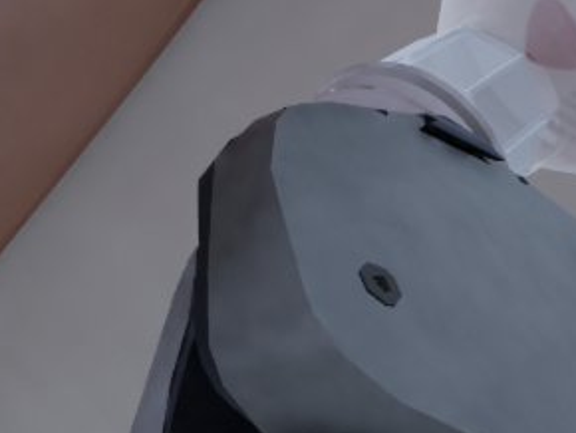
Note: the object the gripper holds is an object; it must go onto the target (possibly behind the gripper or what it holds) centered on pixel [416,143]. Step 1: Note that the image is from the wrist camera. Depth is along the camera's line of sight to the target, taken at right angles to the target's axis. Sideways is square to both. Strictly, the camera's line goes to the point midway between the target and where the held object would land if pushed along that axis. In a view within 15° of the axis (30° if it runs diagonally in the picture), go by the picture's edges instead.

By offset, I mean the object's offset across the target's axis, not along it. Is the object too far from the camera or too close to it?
Too far from the camera, by 2 mm.
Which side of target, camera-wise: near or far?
Far.
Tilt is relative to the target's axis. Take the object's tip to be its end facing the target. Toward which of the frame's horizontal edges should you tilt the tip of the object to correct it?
Toward the bottom edge
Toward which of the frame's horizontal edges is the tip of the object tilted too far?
Toward the top edge
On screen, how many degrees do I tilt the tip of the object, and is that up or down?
8°, down
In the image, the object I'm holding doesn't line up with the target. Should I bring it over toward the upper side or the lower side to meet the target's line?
upper
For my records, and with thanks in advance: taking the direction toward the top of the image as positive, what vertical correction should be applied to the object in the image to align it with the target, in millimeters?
+2 mm
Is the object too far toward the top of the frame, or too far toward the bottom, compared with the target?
Too far toward the bottom
